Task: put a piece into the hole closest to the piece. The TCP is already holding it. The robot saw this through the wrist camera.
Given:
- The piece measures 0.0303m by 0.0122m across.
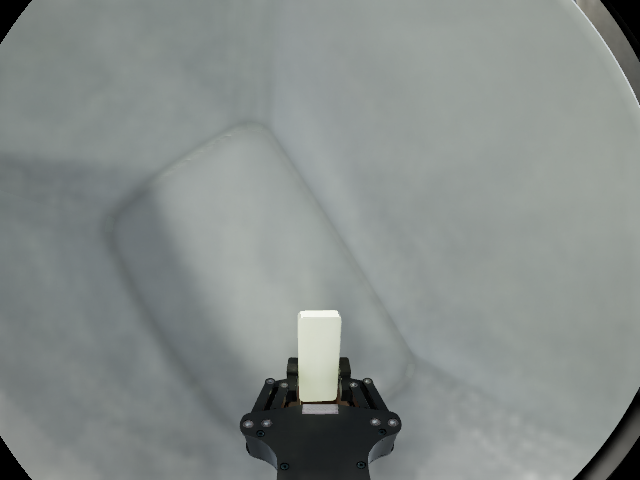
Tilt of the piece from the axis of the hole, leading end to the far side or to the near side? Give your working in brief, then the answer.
If it were straight, the piece would be seen about 39° from end-on
It's seen about 47° from end-on
Its rear end leans 47 - 39 = 8° to the far side, so its leading end points to the near side
Answer: near side
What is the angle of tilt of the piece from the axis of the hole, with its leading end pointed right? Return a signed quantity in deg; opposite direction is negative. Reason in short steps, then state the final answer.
Leading end at (317, 397)
50 mm back along its center line: (318, 348)
If it were straight, that would be at (317, 354)
The difference has a component of 1.1 px right
At about 1.39 px/mm, that's 1.1 / 1.39 = 0.8 mm
Its rear end leans asin(0.8 / 50) = 1° that way, so its leading end points left
Answer: -1
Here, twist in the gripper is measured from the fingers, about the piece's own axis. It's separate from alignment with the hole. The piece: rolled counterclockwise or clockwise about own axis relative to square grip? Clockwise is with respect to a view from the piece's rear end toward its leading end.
counterclockwise
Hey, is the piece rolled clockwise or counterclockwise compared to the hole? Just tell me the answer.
clockwise
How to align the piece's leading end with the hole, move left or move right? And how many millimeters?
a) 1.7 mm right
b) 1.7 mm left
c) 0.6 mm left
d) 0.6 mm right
a
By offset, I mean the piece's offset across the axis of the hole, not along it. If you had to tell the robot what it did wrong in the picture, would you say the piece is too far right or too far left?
I'd say it's too far left.
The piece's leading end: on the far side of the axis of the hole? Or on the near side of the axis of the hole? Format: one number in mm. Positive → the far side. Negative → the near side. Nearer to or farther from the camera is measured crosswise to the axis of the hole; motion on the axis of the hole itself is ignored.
+2.8
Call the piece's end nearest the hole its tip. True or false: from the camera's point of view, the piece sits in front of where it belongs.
False
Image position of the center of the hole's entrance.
(319, 402)
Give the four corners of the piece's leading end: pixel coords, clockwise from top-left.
(300, 393), (333, 392), (335, 401), (300, 402)
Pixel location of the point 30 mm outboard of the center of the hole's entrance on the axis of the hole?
(319, 379)
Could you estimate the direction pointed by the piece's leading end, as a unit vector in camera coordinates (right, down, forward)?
[-0.02, 0.99, 0.13]
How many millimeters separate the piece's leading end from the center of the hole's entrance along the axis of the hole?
3.7 mm
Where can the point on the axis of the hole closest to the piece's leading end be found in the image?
(319, 400)
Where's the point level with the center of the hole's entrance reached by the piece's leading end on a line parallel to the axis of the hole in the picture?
(317, 400)
